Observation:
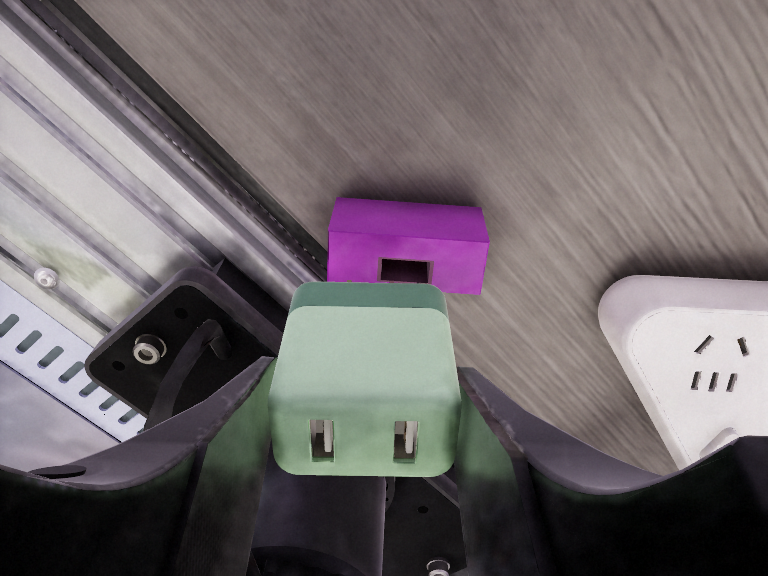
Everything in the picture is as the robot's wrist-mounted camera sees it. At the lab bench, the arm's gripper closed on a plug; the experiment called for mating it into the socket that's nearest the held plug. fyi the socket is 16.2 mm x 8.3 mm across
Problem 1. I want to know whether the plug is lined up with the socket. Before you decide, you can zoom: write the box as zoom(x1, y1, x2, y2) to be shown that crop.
zoom(290, 180, 510, 400)
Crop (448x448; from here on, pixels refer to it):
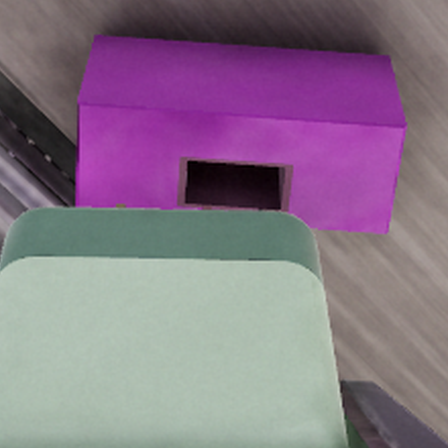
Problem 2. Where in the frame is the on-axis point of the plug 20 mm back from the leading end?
[160, 299]
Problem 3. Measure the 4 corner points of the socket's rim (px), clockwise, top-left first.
[187, 160], [286, 167], [280, 210], [184, 203]
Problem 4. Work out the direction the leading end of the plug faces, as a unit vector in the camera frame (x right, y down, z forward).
[0.00, -0.54, 0.84]
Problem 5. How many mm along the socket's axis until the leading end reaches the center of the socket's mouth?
20.0 mm
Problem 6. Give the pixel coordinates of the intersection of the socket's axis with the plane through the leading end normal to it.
[233, 253]
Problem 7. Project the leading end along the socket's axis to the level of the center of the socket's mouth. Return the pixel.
[170, 154]
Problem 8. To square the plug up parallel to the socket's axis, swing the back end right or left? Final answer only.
left
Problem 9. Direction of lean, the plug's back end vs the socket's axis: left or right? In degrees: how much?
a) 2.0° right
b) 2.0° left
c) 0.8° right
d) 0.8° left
a
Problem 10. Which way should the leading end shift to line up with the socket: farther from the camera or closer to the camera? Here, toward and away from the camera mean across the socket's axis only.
farther
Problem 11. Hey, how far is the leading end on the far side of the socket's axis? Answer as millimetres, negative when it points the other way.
-5.3
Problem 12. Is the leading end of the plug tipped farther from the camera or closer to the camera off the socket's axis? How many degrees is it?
0.6° closer
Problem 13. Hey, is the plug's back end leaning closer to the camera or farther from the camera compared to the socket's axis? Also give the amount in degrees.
0.6° farther
